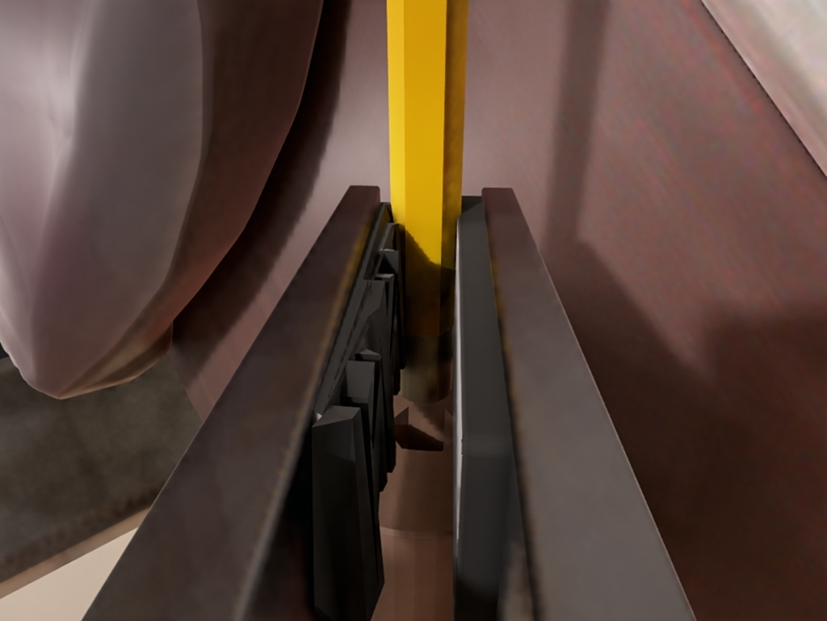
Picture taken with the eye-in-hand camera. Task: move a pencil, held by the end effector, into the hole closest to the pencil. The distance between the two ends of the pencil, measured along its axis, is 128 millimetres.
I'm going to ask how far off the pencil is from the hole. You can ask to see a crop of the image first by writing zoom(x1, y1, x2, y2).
zoom(210, 190, 570, 550)
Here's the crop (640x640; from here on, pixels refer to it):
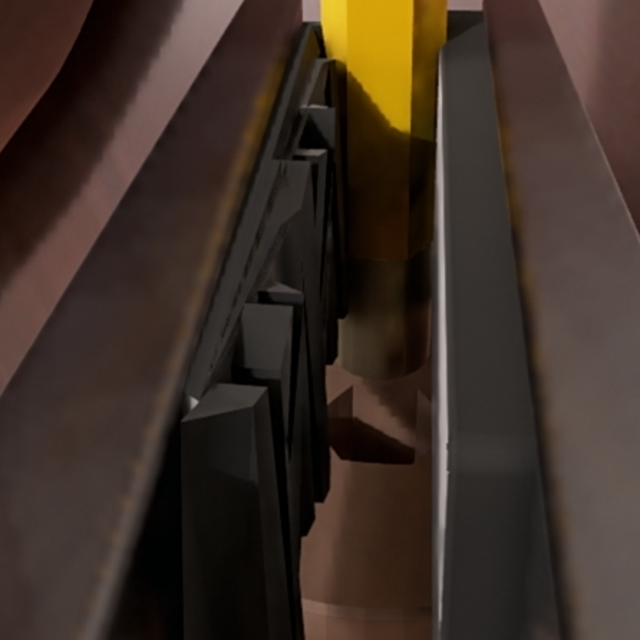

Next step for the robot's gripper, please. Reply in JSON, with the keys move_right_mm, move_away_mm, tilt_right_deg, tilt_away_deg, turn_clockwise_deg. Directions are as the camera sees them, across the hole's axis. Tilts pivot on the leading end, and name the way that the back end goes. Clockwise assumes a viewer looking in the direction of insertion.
{"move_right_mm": 0.1, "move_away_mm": 0.1, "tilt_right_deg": 1, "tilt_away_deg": 0, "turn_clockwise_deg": 0}

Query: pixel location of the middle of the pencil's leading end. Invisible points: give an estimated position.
(380, 350)

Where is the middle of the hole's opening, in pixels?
(380, 422)

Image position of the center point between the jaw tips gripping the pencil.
(389, 130)

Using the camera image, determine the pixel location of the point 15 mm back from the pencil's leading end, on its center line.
(382, 169)

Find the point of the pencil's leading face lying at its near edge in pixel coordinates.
(380, 380)

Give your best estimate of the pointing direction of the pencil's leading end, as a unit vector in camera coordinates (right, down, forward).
[0.00, 0.87, 0.49]

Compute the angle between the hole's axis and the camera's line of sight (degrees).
51

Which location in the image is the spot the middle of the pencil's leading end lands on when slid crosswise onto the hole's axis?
(382, 350)

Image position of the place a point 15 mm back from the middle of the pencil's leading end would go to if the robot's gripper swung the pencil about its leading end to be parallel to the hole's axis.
(385, 169)

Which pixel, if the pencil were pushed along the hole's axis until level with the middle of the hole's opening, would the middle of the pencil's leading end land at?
(379, 423)

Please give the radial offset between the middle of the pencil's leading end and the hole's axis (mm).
0.1
